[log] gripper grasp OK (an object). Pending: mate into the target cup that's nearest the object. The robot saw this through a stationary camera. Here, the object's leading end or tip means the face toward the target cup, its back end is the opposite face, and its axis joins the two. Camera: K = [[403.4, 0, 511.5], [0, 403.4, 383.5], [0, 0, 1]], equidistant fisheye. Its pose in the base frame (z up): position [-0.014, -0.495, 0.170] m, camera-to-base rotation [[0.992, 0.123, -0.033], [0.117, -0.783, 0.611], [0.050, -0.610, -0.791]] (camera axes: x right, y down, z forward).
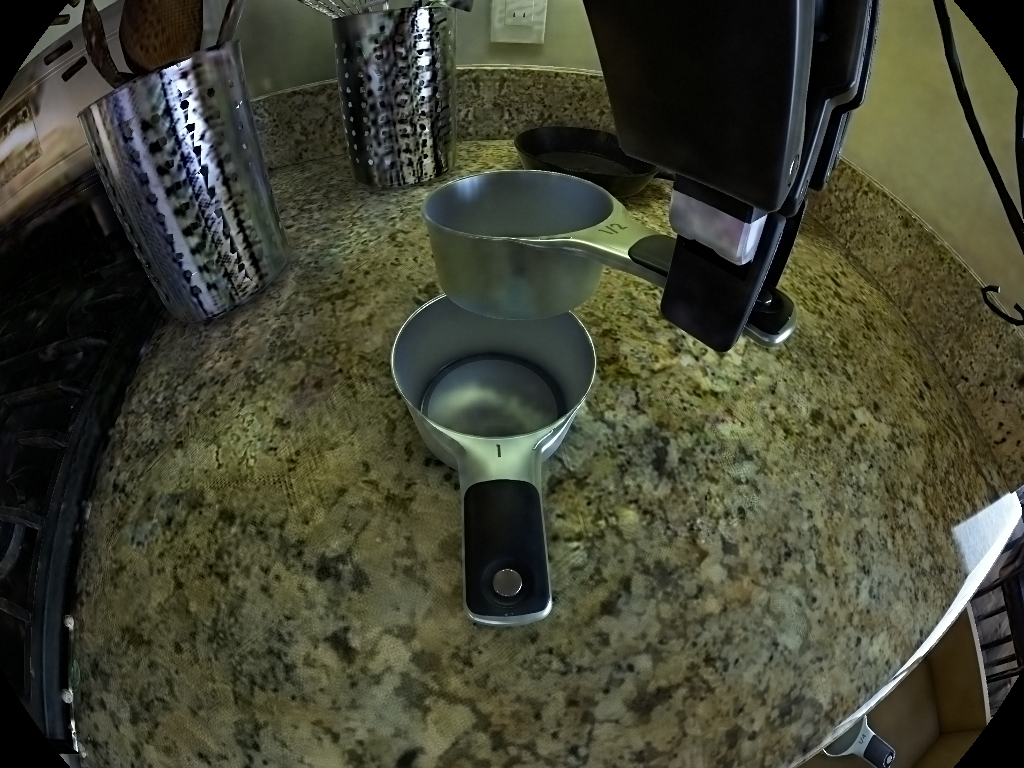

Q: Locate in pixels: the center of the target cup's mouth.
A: (494, 348)
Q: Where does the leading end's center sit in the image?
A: (519, 273)
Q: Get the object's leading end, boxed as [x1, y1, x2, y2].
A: [440, 238, 598, 322]
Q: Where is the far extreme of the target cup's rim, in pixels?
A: (499, 285)
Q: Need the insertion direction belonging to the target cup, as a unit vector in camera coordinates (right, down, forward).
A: [-0.05, 0.61, 0.79]
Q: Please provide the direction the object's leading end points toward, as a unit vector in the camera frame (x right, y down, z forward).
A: [0.02, 0.68, 0.73]
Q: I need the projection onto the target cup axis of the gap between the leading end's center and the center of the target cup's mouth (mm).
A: 22.9
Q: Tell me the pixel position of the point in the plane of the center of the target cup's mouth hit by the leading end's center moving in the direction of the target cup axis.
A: (516, 313)
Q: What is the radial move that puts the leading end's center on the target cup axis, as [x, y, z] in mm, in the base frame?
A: [-6.8, -22.8, 0.0]
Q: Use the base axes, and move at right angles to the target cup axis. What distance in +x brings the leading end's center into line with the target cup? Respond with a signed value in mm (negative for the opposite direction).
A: -6.8
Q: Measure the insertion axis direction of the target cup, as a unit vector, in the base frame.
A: [0.00, 0.00, -1.00]
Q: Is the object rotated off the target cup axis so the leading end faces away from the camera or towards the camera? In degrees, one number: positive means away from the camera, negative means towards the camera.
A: -5
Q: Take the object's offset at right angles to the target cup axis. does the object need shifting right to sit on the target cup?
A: no
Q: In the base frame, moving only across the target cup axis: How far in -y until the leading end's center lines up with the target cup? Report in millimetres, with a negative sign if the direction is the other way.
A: 22.8
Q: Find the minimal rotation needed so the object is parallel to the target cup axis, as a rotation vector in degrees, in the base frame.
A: [5, 4, 0]
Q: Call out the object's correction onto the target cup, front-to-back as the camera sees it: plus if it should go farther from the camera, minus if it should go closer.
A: -22.1 mm
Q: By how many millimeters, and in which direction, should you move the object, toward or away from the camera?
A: 22.1 mm toward the camera
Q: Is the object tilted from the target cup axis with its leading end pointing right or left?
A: right
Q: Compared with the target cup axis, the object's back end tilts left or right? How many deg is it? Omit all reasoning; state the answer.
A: 4° left
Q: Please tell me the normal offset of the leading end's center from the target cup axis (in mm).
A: 23.8
